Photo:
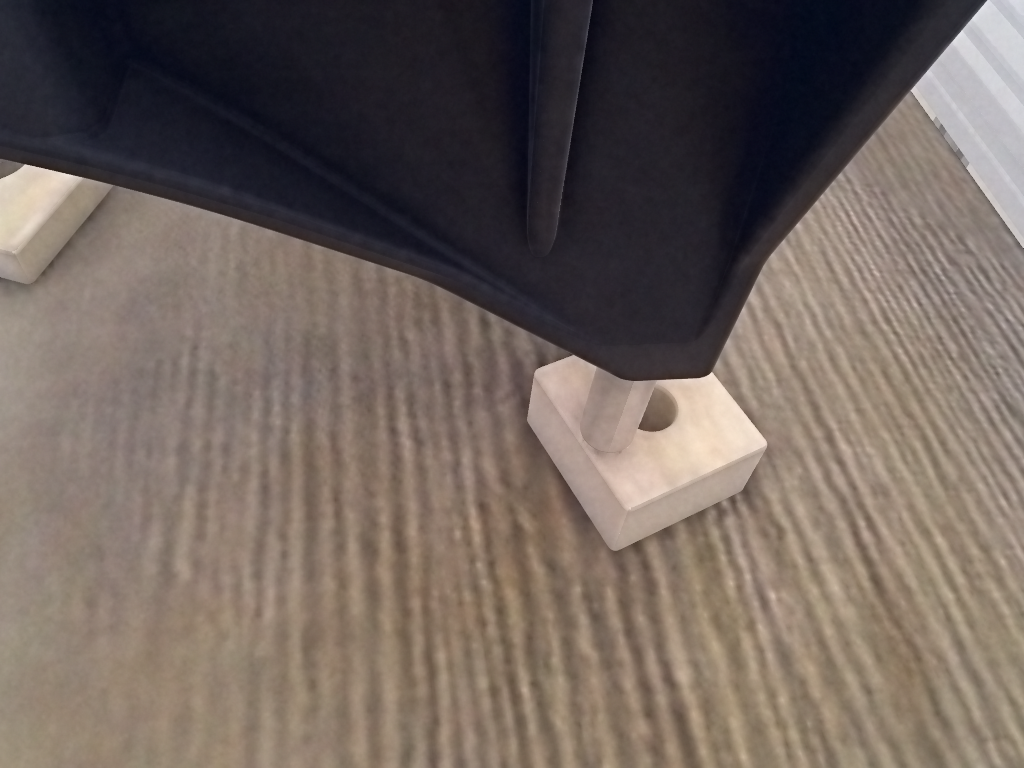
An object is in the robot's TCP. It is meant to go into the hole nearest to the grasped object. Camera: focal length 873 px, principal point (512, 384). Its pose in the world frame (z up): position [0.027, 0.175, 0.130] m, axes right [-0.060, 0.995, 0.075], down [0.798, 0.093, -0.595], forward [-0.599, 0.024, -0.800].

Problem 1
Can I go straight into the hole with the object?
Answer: No. Shift the object 5.2 mm right and 9.8 mm farther from the camera. Then push it straight in.
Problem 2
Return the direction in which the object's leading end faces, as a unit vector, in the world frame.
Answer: [-0.03, -0.02, -1.00]
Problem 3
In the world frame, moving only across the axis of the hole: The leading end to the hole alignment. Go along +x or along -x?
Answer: -x
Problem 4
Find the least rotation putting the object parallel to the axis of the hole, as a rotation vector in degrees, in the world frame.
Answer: [1, -2, 0]
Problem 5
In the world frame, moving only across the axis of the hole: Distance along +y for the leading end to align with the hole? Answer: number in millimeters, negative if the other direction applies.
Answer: 7.6
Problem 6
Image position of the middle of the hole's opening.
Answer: (648, 405)
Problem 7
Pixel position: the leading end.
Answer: (606, 430)
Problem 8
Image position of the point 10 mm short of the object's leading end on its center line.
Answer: (618, 395)
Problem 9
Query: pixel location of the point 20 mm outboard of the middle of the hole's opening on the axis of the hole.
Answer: (675, 328)
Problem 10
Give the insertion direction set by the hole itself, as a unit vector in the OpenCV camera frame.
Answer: [-0.08, 0.60, 0.80]
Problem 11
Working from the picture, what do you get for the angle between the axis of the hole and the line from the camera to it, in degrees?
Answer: 38°
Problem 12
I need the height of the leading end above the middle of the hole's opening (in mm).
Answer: 3.2 mm
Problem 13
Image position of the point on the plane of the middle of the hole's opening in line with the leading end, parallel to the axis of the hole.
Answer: (603, 441)
